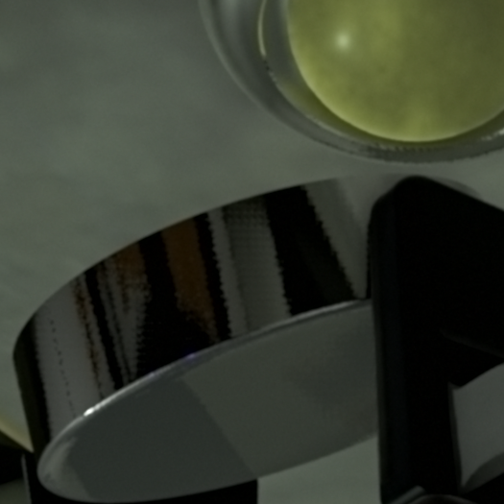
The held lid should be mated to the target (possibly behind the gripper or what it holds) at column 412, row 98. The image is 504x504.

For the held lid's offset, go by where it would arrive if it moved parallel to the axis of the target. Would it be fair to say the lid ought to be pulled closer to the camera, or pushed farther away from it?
pushed
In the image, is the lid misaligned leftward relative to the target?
Yes
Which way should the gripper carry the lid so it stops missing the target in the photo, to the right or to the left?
It should carry it to the right.
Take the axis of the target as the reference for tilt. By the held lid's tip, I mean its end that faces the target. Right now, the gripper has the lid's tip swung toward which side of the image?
Left
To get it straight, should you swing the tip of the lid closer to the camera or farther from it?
farther
